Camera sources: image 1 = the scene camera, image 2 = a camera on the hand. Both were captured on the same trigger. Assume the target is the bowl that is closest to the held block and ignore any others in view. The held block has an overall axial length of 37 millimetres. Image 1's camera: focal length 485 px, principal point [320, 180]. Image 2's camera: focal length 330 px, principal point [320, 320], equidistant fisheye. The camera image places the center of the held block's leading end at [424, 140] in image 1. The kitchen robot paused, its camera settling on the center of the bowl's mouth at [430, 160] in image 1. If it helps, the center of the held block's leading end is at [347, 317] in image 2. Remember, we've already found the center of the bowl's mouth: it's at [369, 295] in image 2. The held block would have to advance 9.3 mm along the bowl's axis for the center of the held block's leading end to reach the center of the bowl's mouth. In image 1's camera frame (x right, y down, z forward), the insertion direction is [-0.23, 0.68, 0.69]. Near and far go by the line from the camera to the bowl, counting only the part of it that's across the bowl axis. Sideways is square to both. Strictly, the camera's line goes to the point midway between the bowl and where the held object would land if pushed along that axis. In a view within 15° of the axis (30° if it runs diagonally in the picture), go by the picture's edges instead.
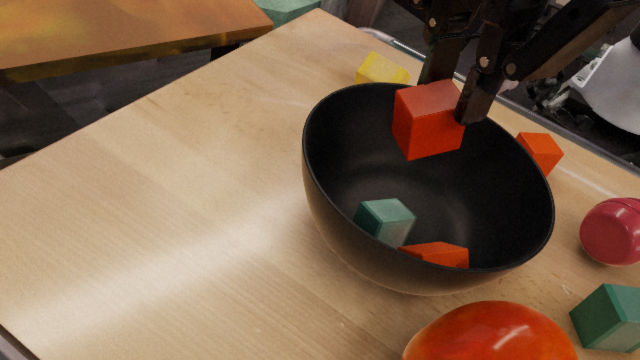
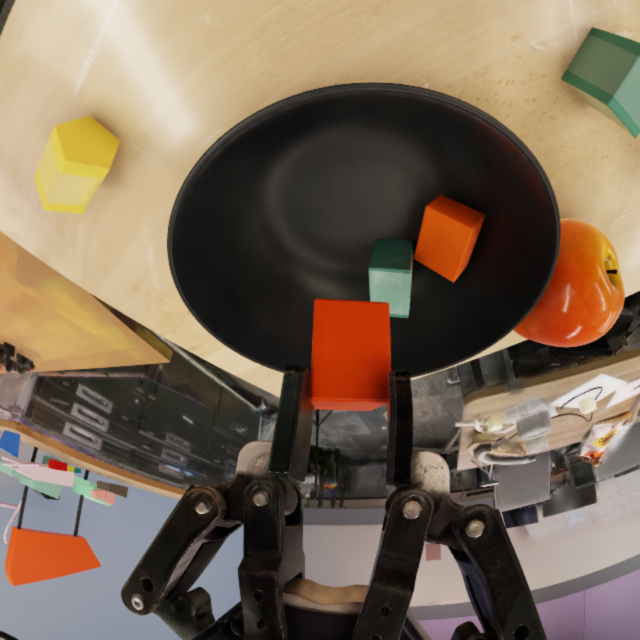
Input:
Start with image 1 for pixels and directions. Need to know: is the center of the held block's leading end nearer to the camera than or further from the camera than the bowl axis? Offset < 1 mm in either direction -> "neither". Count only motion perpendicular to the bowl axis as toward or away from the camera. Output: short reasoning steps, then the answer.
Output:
Image 1: leading end at [424, 140], bowl at [430, 160]
Image 2: leading end at [347, 317], bowl at [369, 295]
Let g be the gap along the axis, d the offset away from image 1's camera, and s the offset to the right in image 1
s ≈ -9.0 mm
In image 1 it looks 9.8 mm out along the axis: 0.8 g + 0.6 d + 0.01 s = 9.8
In image 2 it looks 8.3 mm out along the axis: 0.76 g - 0.53 d - 0.38 s = 8.3
Solving: g = 9.3 mm, d = 4.1 mm
So: Further

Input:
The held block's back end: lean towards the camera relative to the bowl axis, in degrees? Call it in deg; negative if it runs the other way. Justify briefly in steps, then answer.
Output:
If it were straight, the held block would be seen about 55° from end-on
It's seen about 45° from end-on
Its back end leans 55 - 45 = 10° nearer to the camera, so its leading end points further from the camera
So: 10

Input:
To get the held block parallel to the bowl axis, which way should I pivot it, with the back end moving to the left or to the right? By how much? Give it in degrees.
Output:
Right, 12°

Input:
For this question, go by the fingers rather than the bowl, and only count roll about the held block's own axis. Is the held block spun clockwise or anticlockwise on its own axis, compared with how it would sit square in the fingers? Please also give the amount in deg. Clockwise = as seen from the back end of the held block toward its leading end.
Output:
Clockwise, 12°

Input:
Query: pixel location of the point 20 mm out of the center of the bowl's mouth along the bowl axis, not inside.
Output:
[442, 137]

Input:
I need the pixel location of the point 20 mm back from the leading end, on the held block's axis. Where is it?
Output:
[428, 117]

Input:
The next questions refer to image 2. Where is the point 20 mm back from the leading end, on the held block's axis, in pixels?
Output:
[346, 364]

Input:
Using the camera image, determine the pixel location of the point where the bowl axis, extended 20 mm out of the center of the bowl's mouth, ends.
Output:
[372, 334]

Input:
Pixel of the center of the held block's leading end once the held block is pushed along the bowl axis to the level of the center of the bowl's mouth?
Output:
[346, 299]

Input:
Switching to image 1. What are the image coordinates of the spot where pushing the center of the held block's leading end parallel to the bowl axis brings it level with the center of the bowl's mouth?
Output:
[419, 151]

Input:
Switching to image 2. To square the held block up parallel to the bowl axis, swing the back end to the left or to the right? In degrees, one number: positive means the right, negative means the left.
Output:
3

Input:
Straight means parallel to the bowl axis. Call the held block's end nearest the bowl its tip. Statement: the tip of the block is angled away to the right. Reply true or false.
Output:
true
